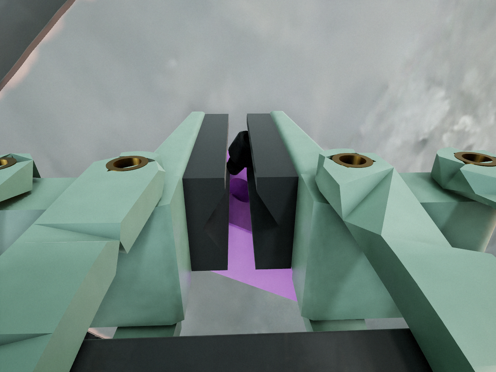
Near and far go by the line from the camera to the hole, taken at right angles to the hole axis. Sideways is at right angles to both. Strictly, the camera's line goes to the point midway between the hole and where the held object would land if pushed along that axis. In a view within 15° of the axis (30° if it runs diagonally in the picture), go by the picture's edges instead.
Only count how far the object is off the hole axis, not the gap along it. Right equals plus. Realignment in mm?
6.8 mm

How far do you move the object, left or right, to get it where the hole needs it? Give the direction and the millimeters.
6.8 mm right

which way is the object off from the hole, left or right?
left

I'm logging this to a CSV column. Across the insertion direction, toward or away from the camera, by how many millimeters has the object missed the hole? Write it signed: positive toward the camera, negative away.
-1.5
